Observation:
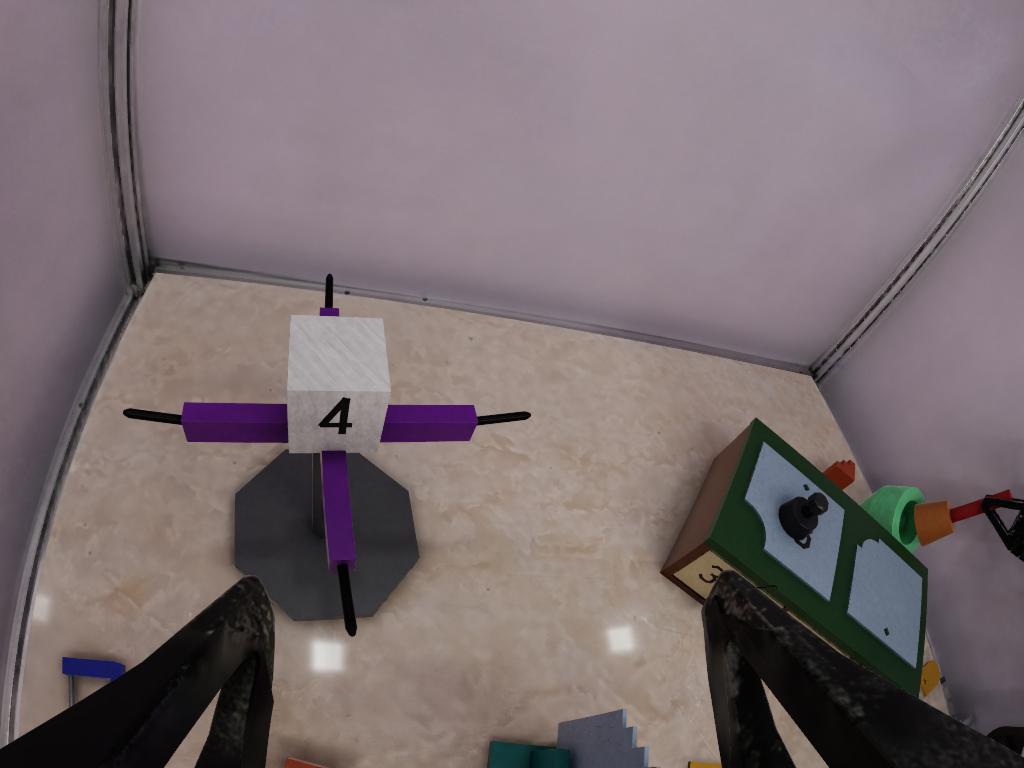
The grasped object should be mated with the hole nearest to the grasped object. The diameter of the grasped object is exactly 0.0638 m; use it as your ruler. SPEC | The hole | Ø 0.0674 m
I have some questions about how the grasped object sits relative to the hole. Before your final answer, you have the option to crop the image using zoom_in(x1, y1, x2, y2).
zoom_in(854, 460, 1024, 630)
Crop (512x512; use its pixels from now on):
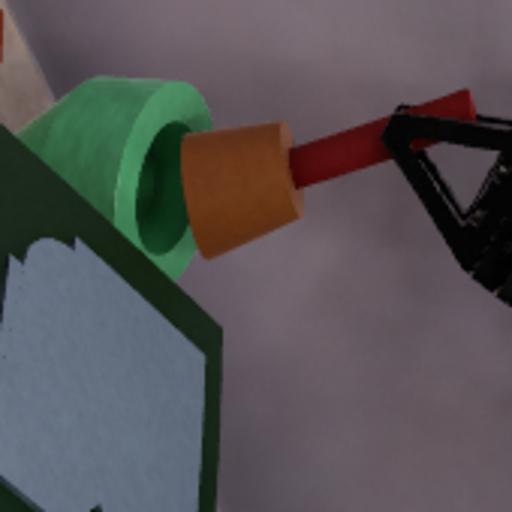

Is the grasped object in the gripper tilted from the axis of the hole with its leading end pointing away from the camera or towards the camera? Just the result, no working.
towards

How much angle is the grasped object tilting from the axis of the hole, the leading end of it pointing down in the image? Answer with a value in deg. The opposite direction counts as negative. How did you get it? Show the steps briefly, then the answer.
Leading end at [198, 197]
50 mm back along its center line: [289, 169]
If it were straight, that would be at [281, 206]
The difference has a component of 37.6 px up in the image
At about 2.15 px/mm, that's 37.6 / 2.15 = 17.5 mm
Its back end leans asin(17.5 / 50) = 20° that way, so its leading end points down in the image
Answer: +20
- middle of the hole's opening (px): [168, 188]
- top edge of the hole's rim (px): [179, 120]
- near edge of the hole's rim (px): [137, 184]
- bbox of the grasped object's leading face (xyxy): [180, 133, 214, 261]
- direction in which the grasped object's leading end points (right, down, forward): [-0.54, 0.36, 0.76]
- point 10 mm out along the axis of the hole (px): [184, 190]
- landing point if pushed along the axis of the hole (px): [162, 192]
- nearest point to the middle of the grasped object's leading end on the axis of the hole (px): [204, 192]
